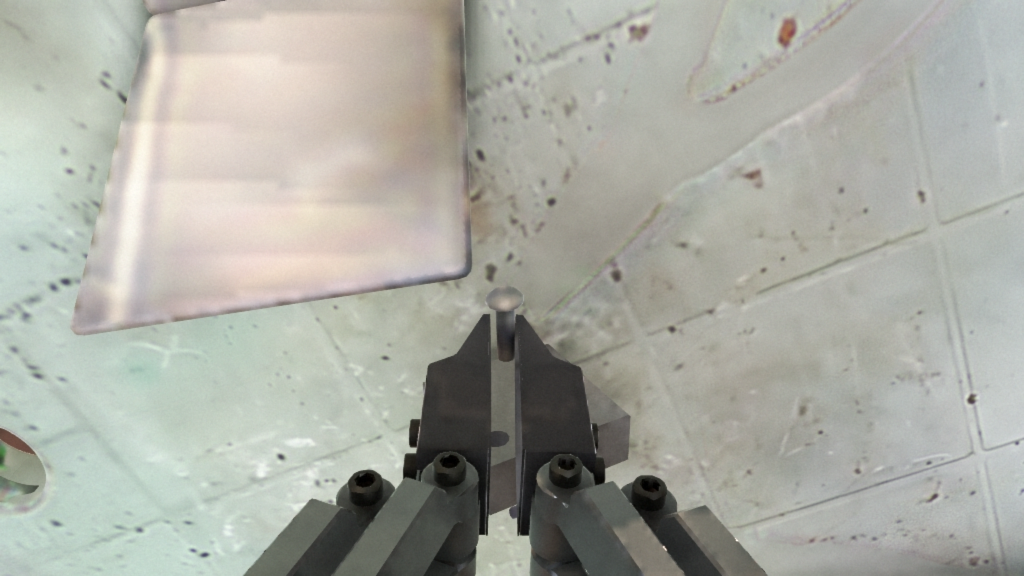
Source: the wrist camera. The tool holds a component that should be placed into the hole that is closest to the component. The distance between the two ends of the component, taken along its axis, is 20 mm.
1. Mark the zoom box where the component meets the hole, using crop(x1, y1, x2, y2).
crop(400, 260, 650, 510)
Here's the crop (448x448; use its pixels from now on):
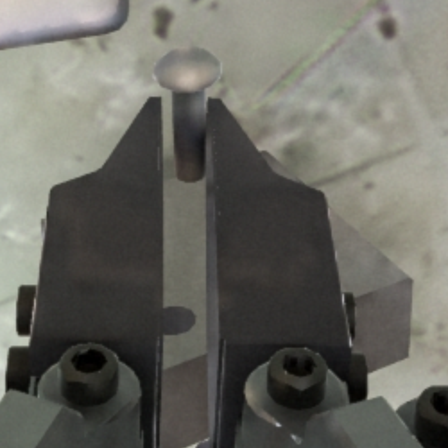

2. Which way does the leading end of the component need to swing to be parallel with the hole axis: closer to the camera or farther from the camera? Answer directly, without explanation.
Closer

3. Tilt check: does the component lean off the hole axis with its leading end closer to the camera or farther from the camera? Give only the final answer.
Farther

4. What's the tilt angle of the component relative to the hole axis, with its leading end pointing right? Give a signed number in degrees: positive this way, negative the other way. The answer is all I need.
0

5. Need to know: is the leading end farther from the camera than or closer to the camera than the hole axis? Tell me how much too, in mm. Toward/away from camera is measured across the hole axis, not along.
Closer, 1.6 mm

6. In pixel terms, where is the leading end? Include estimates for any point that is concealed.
(191, 172)

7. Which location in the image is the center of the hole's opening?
(173, 320)

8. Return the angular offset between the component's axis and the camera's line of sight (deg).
49°

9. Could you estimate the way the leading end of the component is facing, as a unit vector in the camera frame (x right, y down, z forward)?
[0.02, 0.81, 0.58]

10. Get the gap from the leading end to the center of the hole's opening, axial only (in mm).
27.4 mm

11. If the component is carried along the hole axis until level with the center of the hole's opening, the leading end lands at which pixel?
(197, 326)

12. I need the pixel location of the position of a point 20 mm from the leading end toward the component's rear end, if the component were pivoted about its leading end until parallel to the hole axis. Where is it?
(186, 46)
